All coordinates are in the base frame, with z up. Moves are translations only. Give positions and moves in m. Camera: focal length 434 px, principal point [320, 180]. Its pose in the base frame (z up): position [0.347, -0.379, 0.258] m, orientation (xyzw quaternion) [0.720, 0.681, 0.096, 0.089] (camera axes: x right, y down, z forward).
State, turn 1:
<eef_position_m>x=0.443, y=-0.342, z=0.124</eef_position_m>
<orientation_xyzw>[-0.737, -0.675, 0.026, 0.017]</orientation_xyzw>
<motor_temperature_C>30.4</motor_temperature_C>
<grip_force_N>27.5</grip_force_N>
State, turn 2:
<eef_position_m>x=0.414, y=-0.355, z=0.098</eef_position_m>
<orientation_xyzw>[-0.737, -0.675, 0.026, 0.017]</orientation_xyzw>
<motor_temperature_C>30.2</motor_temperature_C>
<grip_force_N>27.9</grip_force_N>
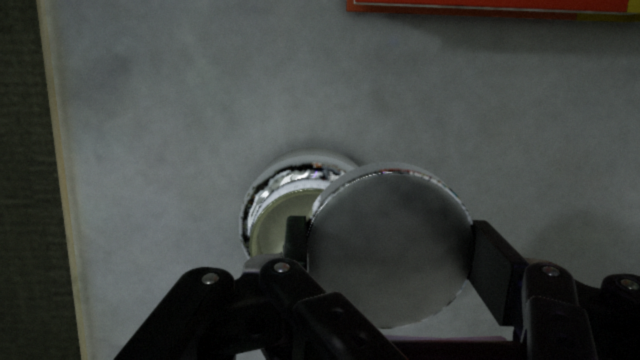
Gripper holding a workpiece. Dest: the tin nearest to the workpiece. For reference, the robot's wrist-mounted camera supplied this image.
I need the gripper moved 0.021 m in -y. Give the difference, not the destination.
x=0.000, y=-0.021, z=0.000
